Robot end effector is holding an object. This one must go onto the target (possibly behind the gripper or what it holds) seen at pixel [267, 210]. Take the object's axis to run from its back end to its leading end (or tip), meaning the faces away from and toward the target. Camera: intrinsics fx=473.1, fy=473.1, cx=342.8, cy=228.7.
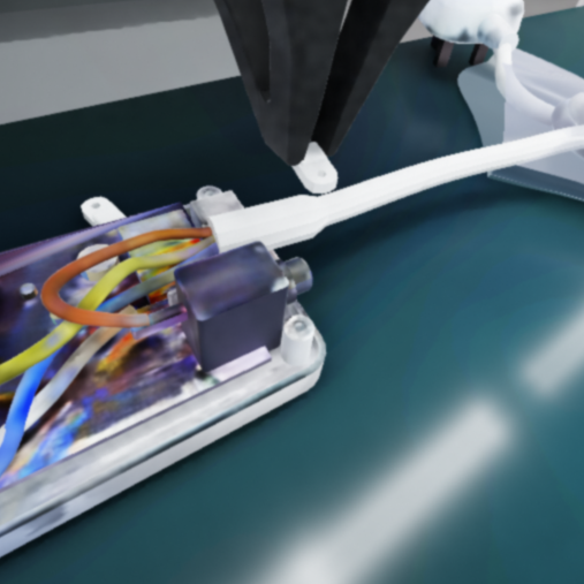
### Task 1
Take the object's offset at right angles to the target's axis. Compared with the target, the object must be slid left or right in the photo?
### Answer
Left
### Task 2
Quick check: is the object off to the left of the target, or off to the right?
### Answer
It's off to the right.
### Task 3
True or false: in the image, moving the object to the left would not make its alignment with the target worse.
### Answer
True
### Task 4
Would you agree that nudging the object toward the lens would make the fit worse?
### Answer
No
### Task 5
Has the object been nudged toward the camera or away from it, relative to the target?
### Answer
Away from it
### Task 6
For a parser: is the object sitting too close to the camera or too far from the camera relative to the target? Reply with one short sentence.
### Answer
It is too far from the camera.
